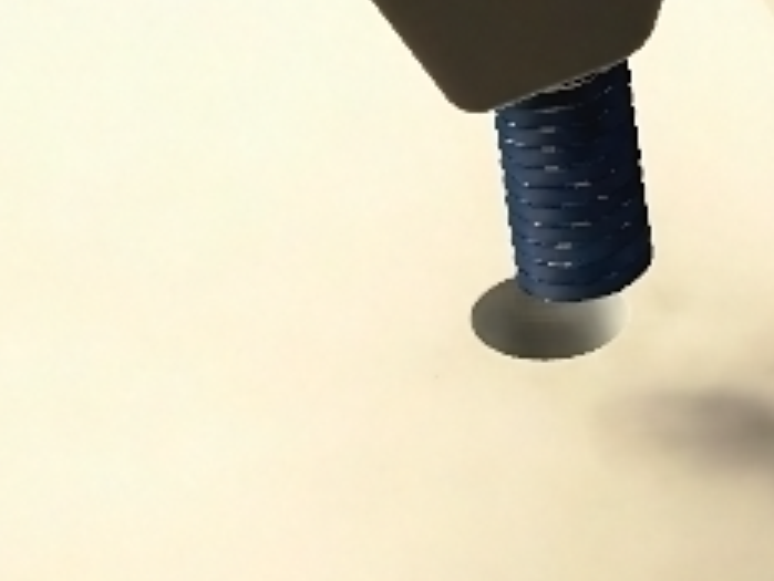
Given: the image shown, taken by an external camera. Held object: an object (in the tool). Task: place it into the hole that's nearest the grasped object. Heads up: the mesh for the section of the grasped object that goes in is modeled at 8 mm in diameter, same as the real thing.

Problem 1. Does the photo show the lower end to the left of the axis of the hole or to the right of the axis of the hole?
right
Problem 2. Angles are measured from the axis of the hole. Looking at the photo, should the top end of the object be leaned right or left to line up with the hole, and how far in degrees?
Right, 3°
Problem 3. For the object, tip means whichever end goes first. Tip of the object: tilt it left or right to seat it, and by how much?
Left by 3°
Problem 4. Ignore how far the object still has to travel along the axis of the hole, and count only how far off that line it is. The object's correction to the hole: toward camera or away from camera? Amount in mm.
Away from camera, 8.4 mm.
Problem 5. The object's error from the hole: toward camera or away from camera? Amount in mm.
Toward camera, 8.4 mm.
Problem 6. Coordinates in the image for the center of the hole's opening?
(549, 313)
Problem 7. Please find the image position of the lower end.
(584, 266)
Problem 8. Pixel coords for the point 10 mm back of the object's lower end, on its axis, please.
(565, 119)
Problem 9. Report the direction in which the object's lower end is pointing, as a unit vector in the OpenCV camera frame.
[0.13, 0.83, 0.54]
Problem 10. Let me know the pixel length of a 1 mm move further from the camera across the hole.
9.6
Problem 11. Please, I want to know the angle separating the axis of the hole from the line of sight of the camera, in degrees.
56
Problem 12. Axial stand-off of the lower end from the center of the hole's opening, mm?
8.9 mm
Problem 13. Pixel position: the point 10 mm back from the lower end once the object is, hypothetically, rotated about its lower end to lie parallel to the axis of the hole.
(576, 122)
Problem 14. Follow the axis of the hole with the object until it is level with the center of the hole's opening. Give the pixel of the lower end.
(592, 392)
